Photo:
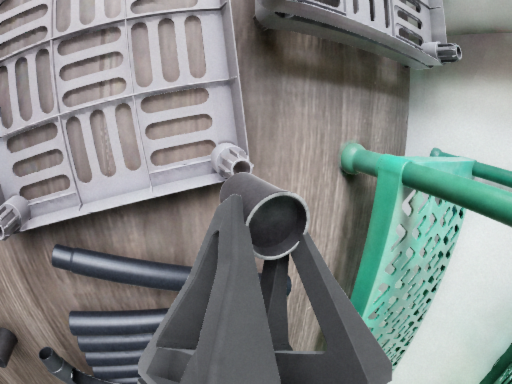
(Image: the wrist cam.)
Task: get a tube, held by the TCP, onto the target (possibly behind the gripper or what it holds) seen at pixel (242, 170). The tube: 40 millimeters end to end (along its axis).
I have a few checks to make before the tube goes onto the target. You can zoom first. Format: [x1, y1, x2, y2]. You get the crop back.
[180, 130, 310, 260]
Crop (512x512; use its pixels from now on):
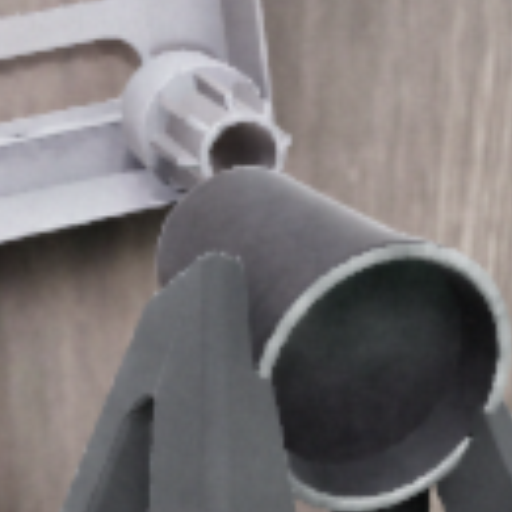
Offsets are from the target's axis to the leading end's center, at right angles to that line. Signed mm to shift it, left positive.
-11.3 mm
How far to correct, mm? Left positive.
-11.3 mm
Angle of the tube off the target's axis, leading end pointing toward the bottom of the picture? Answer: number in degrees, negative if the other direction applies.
-2
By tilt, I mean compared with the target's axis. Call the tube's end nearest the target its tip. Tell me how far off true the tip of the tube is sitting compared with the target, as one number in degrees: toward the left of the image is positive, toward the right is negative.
3°
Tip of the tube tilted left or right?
Left
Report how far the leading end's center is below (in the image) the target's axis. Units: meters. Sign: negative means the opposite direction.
0.0043
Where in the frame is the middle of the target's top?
[244, 157]
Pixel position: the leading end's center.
[238, 250]
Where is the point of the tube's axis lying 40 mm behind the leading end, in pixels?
[390, 386]
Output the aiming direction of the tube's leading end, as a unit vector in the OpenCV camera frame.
[-0.41, -0.31, 0.86]
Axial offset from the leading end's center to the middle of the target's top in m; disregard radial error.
0.0317 m
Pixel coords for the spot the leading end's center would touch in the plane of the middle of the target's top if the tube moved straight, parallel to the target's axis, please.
[175, 190]
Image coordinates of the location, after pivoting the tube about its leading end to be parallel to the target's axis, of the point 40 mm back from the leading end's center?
[373, 379]
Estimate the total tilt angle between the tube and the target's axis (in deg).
3°
